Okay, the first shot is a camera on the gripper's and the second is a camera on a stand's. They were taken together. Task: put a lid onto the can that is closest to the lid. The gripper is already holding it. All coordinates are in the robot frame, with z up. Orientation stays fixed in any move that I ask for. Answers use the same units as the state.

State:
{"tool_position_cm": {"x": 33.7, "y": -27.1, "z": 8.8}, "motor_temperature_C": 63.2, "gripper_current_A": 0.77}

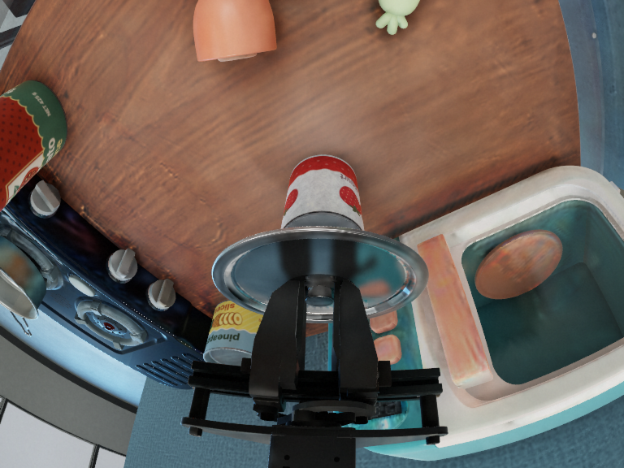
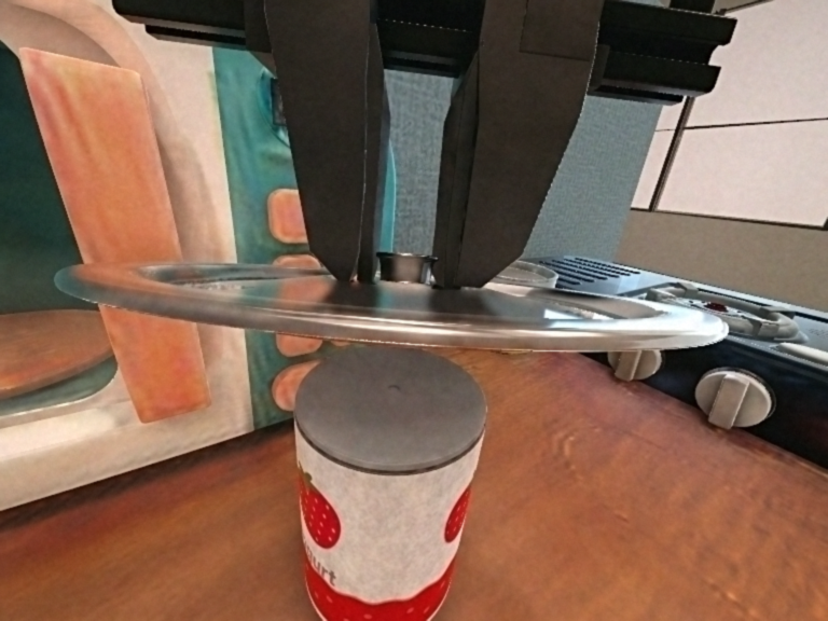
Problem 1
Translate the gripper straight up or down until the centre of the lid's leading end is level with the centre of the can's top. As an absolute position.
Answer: {"x": 33.7, "y": -27.1, "z": 6.5}
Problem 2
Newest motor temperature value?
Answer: 63.2 C
